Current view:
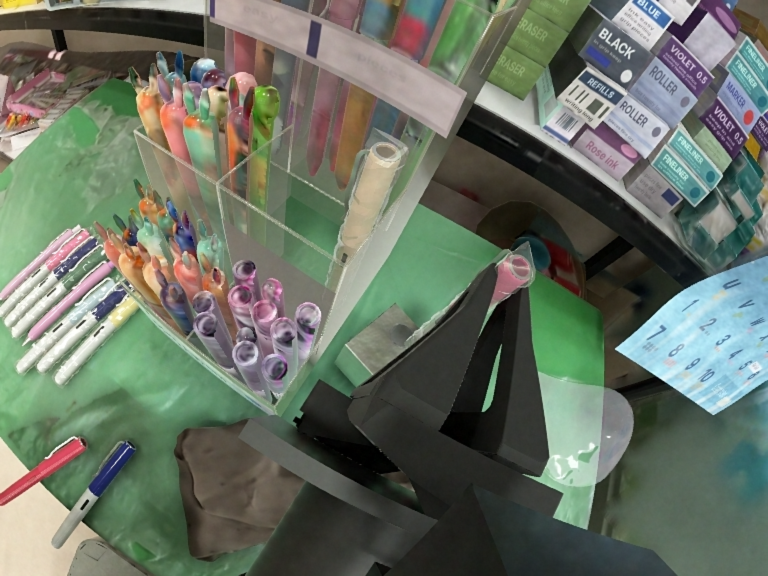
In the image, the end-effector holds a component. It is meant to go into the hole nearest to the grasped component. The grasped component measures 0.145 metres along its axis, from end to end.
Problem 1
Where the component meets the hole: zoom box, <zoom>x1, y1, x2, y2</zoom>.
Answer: <zoom>360, 280, 460, 380</zoom>
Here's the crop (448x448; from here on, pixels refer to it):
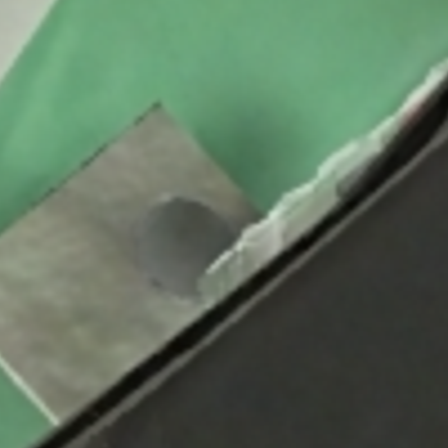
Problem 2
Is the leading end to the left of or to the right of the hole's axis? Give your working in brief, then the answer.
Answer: Leading end at x=244, y=295, hole at x=187, y=247
Gap along the axis ≈ 0.8 mm
Pushed straight in, it lands at x=243, y=297
Its miss has a component of 55.0 px to the right
Scale that way ≈ 5.72 px/mm
Offset = 55.0 / 5.72 = 9.6 mm
So: Right
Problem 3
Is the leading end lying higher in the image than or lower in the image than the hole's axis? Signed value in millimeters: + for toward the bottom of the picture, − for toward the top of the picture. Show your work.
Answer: Leading end at x=244, y=295, hole at x=187, y=247
Gap along the axis ≈ 0.8 mm
Pushed straight in, it lands at x=243, y=297
Its miss has a component of 44.8 px toward the bottom of the picture
Scale that way ≈ 5.73 px/mm
Offset = 44.8 / 5.73 = 7.8 mm
So: 7.8
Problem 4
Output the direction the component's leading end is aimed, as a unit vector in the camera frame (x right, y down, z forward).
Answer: [-0.22, 0.37, 0.90]
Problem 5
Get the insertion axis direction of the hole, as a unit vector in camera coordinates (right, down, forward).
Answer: [-0.27, 0.43, 0.86]
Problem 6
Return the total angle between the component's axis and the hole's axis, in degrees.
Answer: 5°
